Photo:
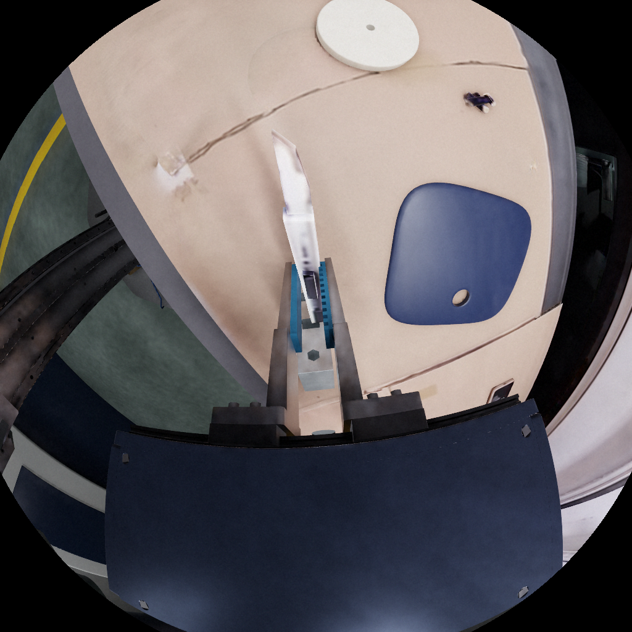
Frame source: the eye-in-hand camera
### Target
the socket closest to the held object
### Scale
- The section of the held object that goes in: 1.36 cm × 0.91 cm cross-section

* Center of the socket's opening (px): [310, 323]
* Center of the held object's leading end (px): [319, 318]
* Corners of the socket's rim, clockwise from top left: [301, 319], [318, 317], [319, 327], [302, 329]
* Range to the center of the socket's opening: 21.5 cm
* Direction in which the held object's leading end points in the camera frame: [0.07, 0.37, 0.93]
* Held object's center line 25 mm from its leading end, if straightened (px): [316, 299]
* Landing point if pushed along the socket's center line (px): [319, 321]

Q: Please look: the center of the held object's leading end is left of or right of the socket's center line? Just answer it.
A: Right

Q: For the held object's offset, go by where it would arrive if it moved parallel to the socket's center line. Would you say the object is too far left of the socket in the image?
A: No

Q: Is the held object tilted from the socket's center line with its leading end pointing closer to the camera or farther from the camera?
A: Farther

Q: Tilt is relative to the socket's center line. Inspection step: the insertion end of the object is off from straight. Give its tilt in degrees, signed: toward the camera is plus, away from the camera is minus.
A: -14.1°
